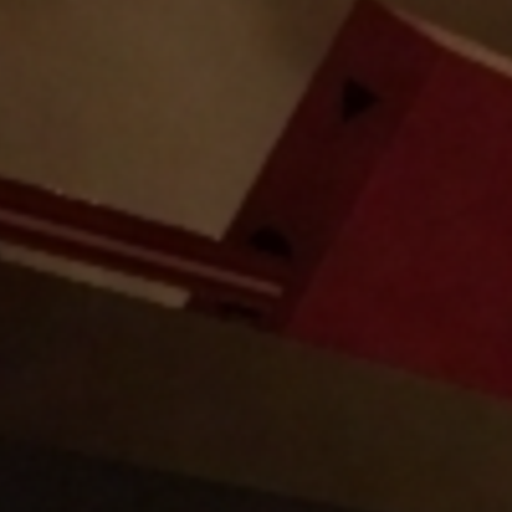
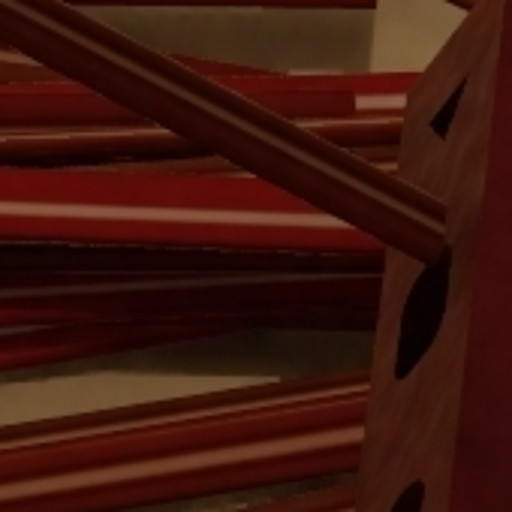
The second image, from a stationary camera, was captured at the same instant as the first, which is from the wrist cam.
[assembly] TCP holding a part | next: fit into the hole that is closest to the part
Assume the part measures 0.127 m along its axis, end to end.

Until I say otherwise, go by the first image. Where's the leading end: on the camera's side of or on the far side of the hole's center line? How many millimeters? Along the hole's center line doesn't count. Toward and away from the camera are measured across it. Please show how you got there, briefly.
The first image: leading end at (279,285), hole at (255,276)
The second image: leading end at (438,235), hole at (423,312)
Let g be the gap along the axis, d the offset away from the first image's camera, and s the offset downward in the first image
s ≈ 0.3 mm
In the first image it looks -2.6 mm out along the axis: 0.66 g + 0.75 d = -2.6
In the second image it looks 1.4 mm out along the axis: 0.96 g + 0.07 d - 0.26 s = 1.4
Solving: g = 1.9 mm, d = -5.2 mm
Final answer: camera's side, 5.2 mm

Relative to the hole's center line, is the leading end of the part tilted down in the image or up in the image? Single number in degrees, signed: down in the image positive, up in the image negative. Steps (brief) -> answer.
Leading end at (279,285)
30 mm back along its center line: (75,229)
If it were straight, that would be at (76,226)
The difference has a component of 2.5 px down in the image
At about 10.68 px/mm, that's 2.5 / 10.68 = 0.2 mm
Its tail end leans asin(0.2 / 30) = 0° that way
Final answer: 0
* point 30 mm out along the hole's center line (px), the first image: (56,218)
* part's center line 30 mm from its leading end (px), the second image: (37,25)
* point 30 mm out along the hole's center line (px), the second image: (23,103)
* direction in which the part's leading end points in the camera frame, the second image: [0.86, 0.45, 0.23]
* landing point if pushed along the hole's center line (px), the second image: (464,248)
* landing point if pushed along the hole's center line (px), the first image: (291,289)

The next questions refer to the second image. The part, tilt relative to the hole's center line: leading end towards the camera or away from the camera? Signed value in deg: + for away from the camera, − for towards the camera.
0
